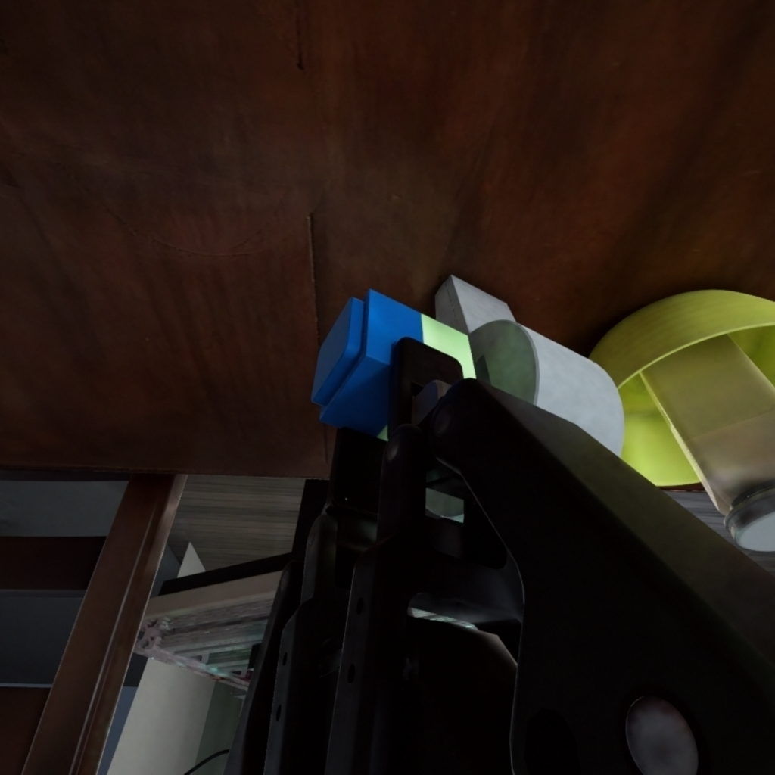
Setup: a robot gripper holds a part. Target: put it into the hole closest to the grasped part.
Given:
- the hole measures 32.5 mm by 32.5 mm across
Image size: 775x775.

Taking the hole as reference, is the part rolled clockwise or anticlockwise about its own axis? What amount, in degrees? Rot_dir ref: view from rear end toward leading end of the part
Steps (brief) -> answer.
Across its leading end, its midline runs from [420, 421] to [474, 366]
Matched to the hole, that would run from [420, 422] to [473, 365]
So it's rolled about 1° clockwise
Answer: Clockwise, 1°
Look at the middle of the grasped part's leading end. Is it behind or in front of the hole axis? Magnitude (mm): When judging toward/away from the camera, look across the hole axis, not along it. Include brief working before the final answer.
Leading end at [445, 395], hole at [462, 413]
Gap along the axis ≈ 10.5 mm
Pushed straight in, it lands at [470, 405]
Its miss has a component of 4.0 px toward the viewer
Scale that way ≈ 1.45 px/mm
Offset = 4.0 / 1.45 = 2.8 mm
Answer: In front, 2.8 mm
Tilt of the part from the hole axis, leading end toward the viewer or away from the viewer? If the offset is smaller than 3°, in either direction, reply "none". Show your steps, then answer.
If it were straight, the part would be seen about 63° from end-on
It's seen about 62° from end-on
Its rear end leans 63 - 62 = 1° toward the viewer, so its leading end points away from the viewer
Answer: none
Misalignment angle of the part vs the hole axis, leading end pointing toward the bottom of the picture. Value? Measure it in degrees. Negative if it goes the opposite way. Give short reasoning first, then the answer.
Leading end at [445, 395]
30 mm back along its center line: [368, 364]
If it were straight, that would be at [367, 364]
The difference has a component of 0.1 px toward the top of the picture
At about 3.12 px/mm, that's 0.1 / 3.12 = 0.0 mm
Its rear end leans asin(0.0 / 30) = 0° that way
Answer: 0
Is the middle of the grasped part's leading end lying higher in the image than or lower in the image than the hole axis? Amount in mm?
Higher, 3.4 mm
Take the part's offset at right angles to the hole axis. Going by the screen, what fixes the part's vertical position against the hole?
Bring it lower
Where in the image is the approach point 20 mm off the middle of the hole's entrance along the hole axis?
[415, 394]
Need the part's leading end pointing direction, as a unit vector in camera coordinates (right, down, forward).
[0.87, 0.34, 0.35]
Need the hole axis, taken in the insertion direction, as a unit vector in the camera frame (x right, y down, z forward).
[0.88, 0.35, 0.33]
